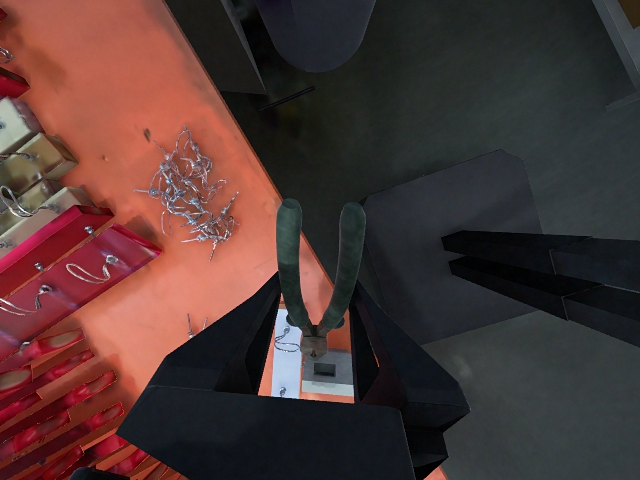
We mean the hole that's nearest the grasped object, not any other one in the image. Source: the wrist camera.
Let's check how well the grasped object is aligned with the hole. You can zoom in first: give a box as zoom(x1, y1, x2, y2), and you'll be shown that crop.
zoom(270, 300, 370, 400)
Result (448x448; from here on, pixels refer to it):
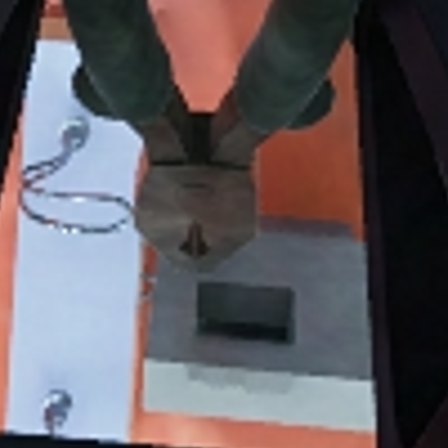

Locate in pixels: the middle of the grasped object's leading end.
(193, 261)

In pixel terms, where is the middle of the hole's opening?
(245, 311)

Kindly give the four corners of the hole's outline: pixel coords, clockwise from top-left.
(198, 280), (294, 289), (295, 345), (193, 335)

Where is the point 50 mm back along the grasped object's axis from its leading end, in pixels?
(200, 151)

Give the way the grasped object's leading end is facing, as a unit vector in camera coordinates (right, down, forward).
[-0.05, 0.78, 0.62]

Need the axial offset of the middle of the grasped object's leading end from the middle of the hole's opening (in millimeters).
13.9 mm

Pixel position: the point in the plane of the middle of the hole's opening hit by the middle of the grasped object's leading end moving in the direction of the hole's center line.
(191, 297)

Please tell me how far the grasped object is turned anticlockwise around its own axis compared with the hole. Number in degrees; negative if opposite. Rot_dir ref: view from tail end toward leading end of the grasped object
2

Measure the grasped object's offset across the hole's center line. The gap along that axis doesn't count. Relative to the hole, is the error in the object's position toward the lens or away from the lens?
Away from the lens

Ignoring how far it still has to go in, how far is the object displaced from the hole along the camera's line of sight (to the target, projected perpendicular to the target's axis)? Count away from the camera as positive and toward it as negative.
+1.5 mm

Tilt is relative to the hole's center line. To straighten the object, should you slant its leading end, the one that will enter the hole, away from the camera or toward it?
toward

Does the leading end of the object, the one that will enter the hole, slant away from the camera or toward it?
away
